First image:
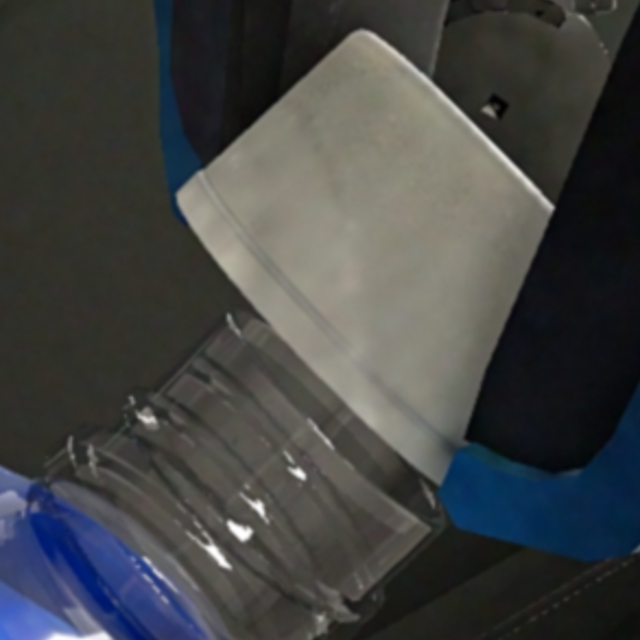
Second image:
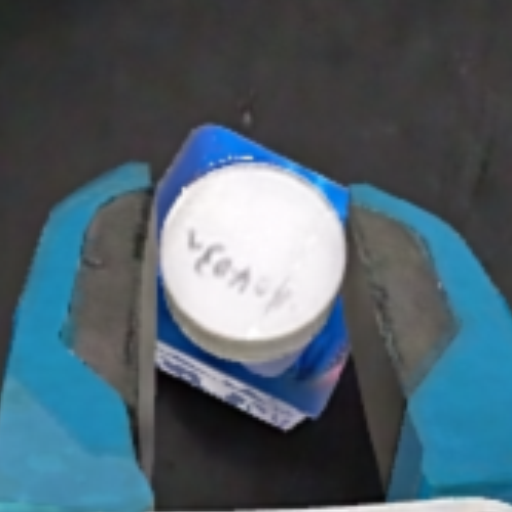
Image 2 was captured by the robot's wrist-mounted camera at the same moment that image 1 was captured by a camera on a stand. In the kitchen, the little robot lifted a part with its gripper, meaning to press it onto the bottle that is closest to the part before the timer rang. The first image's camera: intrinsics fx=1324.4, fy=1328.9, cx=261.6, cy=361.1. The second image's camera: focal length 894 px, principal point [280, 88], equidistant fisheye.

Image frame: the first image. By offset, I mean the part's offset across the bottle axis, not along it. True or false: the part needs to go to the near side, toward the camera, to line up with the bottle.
False
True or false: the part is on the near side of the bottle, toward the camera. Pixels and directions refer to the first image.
True
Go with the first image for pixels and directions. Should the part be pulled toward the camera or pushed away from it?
pushed
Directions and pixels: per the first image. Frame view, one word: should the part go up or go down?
down
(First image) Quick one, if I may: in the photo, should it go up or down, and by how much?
Down, 6.1 mm
